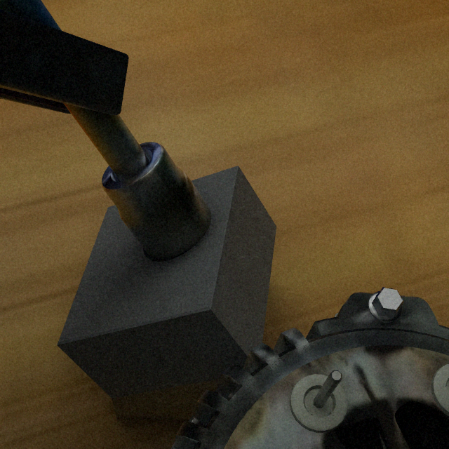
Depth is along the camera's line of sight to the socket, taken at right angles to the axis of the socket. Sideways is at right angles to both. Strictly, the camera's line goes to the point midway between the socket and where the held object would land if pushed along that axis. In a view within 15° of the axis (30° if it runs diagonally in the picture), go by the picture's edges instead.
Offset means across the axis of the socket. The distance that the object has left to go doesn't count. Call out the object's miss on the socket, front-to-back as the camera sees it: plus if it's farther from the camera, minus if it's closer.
-1.6 mm

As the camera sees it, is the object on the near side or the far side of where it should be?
the near side

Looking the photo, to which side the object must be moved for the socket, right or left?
Left
